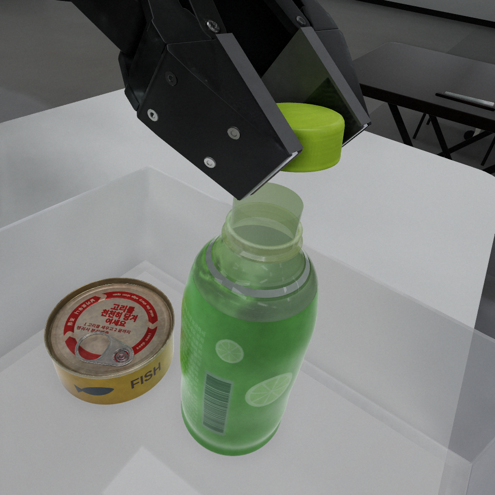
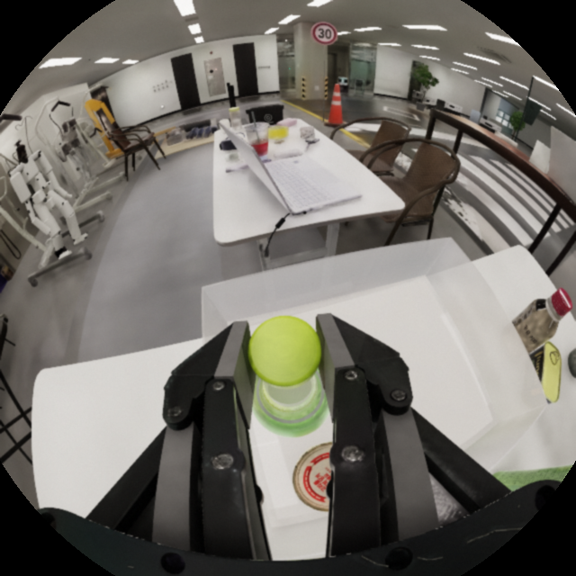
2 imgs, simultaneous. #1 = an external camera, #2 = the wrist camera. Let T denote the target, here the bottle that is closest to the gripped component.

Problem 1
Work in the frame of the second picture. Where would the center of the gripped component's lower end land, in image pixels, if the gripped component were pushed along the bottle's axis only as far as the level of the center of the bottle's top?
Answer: (287, 368)

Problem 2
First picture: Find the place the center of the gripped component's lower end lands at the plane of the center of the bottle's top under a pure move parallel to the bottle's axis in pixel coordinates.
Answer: (281, 208)

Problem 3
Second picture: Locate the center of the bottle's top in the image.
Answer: (288, 379)

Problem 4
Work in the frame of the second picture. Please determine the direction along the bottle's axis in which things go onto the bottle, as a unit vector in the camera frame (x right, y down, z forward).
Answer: [0.04, 0.59, 0.81]

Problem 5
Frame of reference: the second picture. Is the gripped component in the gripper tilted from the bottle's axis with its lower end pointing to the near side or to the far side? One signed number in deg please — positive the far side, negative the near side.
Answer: +8

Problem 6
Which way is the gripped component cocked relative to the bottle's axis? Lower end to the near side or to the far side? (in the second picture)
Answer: Far side

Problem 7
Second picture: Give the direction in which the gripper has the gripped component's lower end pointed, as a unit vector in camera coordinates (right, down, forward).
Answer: [0.04, 0.48, 0.88]

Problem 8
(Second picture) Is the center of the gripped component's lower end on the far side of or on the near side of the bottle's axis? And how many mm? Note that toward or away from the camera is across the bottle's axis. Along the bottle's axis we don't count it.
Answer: Far side, 6.0 mm

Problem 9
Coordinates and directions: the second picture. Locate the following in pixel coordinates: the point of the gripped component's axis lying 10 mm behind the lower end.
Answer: (284, 350)

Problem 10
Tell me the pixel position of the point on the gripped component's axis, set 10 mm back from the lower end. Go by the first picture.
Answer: (295, 121)

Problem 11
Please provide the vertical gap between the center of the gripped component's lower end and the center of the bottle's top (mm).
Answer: 21.3 mm

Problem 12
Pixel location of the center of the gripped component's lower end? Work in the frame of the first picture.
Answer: (292, 153)

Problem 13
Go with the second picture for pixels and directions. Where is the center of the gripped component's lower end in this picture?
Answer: (285, 355)

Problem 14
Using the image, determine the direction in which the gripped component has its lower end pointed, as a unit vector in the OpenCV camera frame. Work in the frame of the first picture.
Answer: [-0.02, 0.82, 0.57]

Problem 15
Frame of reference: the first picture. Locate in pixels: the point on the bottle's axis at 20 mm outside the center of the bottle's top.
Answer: (277, 149)

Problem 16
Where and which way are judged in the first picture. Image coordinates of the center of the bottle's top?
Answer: (268, 200)

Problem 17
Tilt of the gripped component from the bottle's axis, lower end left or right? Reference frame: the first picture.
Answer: Right

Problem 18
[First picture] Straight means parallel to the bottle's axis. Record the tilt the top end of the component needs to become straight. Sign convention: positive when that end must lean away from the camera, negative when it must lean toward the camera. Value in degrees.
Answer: -5°

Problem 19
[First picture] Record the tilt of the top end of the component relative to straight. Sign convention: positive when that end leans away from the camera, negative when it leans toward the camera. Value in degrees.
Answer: 5°
